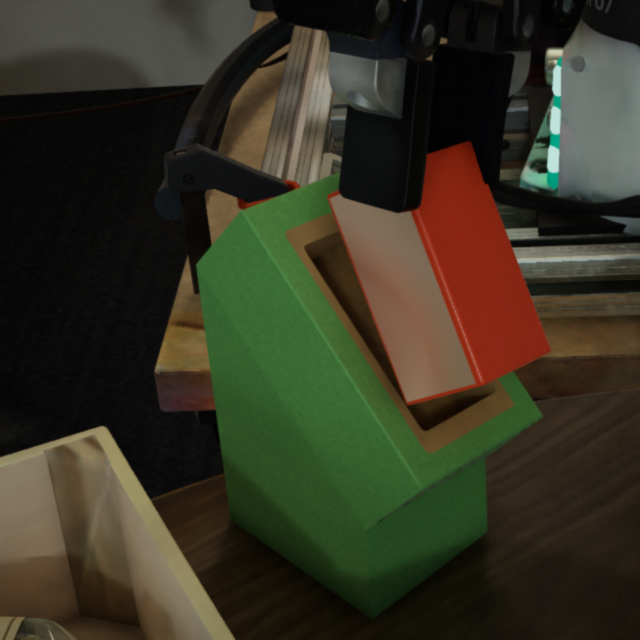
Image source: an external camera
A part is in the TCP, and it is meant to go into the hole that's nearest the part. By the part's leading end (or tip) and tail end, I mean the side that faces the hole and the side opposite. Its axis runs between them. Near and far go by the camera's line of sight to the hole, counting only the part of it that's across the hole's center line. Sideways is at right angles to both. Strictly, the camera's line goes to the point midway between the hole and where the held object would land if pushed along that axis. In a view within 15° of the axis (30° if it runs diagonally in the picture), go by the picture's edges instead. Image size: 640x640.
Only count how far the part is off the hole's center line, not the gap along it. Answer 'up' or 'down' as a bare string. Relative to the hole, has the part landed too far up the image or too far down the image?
up

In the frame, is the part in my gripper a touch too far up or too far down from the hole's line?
up

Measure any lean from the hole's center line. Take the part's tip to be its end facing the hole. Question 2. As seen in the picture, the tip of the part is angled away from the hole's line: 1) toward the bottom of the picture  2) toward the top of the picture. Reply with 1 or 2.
2

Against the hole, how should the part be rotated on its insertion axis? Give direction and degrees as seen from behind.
Anticlockwise 2°

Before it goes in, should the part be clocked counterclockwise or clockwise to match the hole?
counterclockwise
